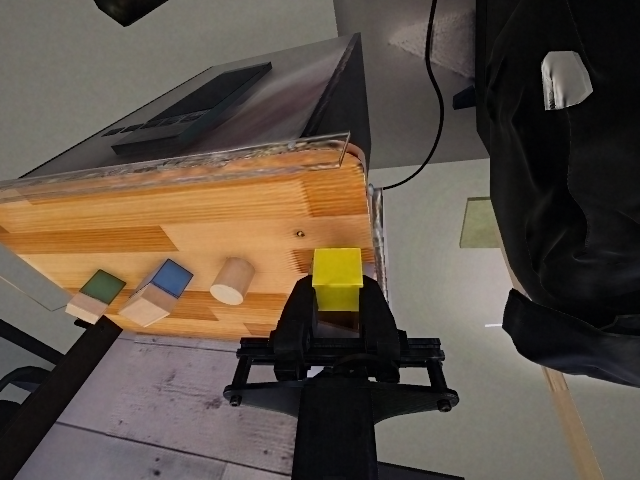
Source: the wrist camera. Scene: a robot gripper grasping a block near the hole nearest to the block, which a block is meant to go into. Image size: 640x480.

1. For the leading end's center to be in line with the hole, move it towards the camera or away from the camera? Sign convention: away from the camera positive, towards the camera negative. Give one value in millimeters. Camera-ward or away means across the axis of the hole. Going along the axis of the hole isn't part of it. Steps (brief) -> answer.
Leading end at [338, 292], hole at [336, 301]
Gap along the axis ≈ 4.8 mm
Pushed straight in, it lands at [337, 296]
Its miss has a component of 4.9 px away from the camera
Scale that way ≈ 1.24 px/mm
Offset = 4.9 / 1.24 = 4.0 mm
So: -4.0
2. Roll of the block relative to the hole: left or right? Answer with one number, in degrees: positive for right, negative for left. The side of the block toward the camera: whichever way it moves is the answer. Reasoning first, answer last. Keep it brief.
Across its leading end, its midline runs from [316, 292] to [360, 292]
Matched to the hole, that would run from [317, 290] to [360, 294]
So it's rolled about 8° right
So: 8
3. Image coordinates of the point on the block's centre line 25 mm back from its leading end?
[337, 268]
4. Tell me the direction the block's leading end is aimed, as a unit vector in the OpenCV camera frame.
[0.08, 0.71, 0.70]
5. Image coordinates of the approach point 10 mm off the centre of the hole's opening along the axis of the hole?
[339, 293]
